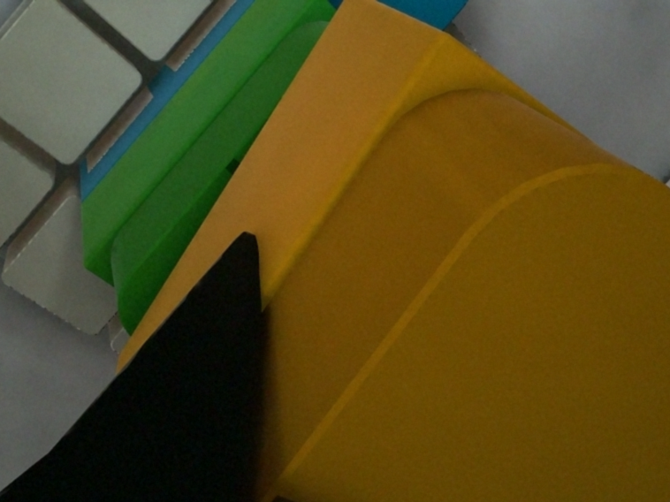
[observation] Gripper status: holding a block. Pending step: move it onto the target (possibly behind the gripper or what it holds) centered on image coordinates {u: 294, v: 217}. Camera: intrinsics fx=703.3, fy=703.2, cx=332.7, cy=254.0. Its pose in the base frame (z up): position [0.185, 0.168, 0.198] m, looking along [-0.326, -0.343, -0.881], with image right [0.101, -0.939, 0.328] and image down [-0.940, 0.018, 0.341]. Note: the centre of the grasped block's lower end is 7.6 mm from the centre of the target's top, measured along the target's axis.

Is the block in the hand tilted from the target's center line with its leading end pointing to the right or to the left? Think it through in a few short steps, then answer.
Leading end at [313, 238]
50 mm back along its center line: [401, 489]
If it were straight, that would be at [501, 437]
The difference has a component of 94.6 px to the left
At about 11.41 px/mm, that's 94.6 / 11.41 = 8.3 mm
Its rear end leans asin(8.3 / 50) = 10° that way, so its leading end points to the right
Answer: Right
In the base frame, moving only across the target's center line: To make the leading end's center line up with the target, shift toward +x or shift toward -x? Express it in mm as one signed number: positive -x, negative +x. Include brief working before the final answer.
Move to the right ≈ -0.6 mm, along [0.11, -0.99, 0.00]
Move toward the bottom of the picture ≈ -0.9 mm, along [-0.99, -0.11, 0.00]
x: -0.6 × 0.11 + -0.9 × -0.99 = 0.8 mm
Answer: -0.8
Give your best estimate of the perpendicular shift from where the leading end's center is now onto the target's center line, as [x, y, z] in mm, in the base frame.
[0.8, 0.7, 0.0]
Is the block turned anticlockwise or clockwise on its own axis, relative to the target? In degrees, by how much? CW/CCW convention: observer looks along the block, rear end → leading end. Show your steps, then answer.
Across its leading end, its midline runs from [204, 396] to [441, 53]
Matched to the target, that would run from [171, 378] to [472, 81]
So it's rolled about 11° anticlockwise
Answer: Anticlockwise, 11 degrees
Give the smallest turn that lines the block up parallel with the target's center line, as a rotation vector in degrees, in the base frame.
[9, 5, 0]
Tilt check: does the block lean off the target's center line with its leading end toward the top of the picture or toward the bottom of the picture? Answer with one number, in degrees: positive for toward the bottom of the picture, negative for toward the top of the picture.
-4
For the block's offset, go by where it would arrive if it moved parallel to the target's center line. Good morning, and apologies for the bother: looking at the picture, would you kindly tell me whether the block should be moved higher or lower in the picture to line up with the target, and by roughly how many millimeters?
Higher, by 0.9 mm
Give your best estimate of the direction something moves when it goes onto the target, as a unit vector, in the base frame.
[0.00, 0.00, -1.00]
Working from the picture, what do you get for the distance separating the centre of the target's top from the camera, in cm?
10.7 cm
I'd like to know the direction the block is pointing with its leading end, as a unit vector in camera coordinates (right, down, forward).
[-0.17, -0.42, 0.89]
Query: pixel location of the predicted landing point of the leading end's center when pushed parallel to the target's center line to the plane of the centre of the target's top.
[298, 222]
